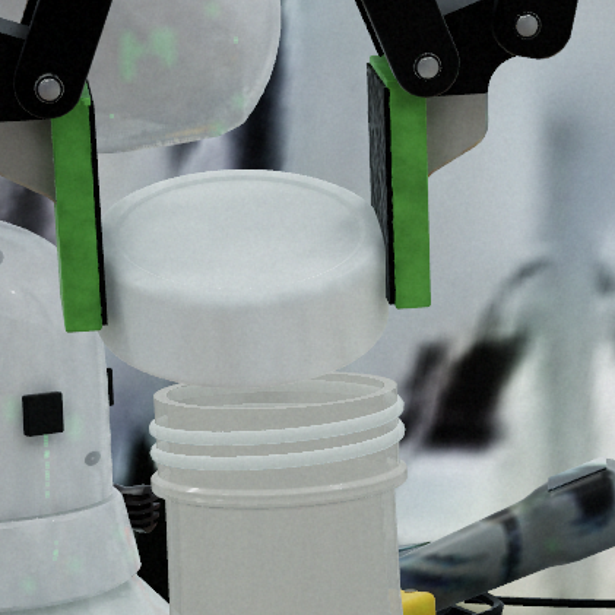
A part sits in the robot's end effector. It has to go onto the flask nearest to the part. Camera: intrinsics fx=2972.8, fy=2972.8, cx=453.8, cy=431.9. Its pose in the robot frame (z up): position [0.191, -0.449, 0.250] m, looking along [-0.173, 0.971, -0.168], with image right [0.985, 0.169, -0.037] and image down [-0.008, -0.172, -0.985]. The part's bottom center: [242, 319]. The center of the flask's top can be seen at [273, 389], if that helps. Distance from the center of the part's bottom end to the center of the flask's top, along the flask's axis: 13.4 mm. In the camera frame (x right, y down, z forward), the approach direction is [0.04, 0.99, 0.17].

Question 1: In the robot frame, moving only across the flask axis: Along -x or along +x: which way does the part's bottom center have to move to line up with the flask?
+x
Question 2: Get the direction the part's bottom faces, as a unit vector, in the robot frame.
[-0.11, 0.34, -0.93]
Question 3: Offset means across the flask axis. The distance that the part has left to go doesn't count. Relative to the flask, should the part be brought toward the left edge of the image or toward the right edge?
It should be brought toward the right edge.
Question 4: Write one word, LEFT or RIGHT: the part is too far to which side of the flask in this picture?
LEFT
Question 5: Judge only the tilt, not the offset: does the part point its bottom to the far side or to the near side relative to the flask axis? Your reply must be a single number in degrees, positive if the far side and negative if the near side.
21.1
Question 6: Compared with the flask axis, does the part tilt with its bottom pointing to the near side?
no
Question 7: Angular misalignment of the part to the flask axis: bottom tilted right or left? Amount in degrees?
left, 1.3°
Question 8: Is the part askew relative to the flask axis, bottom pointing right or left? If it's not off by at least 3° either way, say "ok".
ok
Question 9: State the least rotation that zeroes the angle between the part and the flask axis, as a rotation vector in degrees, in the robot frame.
[-20, -6, 0]
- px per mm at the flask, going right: 5.4
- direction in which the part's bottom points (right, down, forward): [-0.01, 0.86, 0.51]
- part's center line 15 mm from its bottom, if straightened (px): [238, 238]
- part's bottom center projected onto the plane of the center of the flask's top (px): [245, 390]
